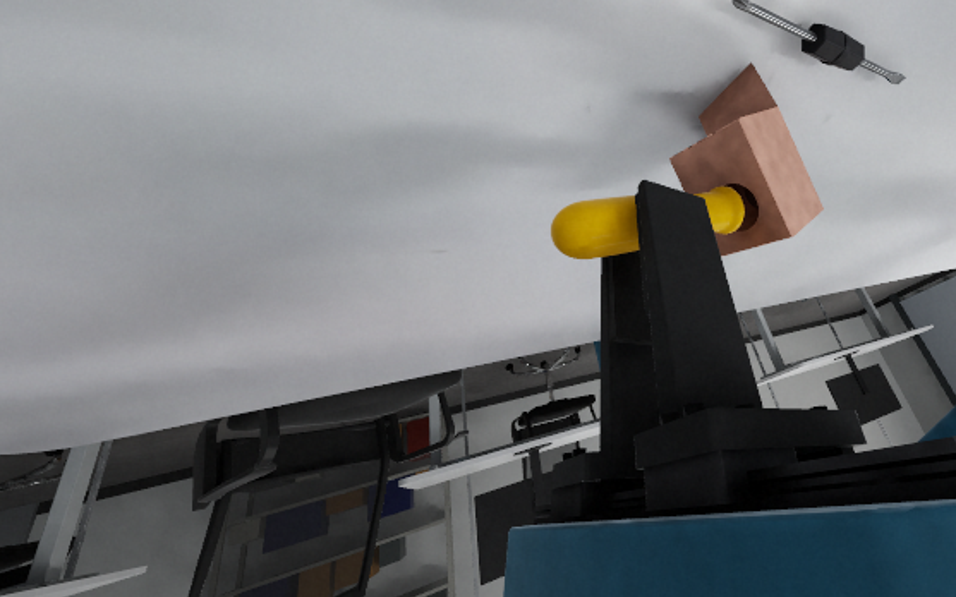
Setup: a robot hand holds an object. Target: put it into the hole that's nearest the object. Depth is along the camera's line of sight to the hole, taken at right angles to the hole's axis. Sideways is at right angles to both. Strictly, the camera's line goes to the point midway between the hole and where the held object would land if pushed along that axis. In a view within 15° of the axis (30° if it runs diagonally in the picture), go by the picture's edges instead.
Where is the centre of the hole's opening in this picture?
[735, 207]
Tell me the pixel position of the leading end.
[726, 209]
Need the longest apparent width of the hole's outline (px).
50 px
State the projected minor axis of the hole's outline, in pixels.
42 px
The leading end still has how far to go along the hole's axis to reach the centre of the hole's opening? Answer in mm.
3.3 mm
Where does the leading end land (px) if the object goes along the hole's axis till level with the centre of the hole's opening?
[730, 207]
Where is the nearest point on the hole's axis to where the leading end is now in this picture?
[731, 210]
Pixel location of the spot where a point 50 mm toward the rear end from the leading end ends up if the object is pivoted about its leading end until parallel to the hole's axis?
[647, 256]
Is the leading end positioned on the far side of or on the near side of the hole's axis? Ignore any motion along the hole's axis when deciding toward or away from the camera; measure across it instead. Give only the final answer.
far side
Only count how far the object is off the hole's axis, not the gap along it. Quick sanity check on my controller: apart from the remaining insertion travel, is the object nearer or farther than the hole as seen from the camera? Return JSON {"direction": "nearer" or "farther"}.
{"direction": "farther"}
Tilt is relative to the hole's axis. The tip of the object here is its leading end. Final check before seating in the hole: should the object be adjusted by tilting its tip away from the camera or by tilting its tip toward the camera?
It should be adjusted by tilting its tip 1.8° away from the camera.
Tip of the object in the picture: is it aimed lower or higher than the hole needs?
lower
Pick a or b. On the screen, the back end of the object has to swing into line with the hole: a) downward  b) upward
a
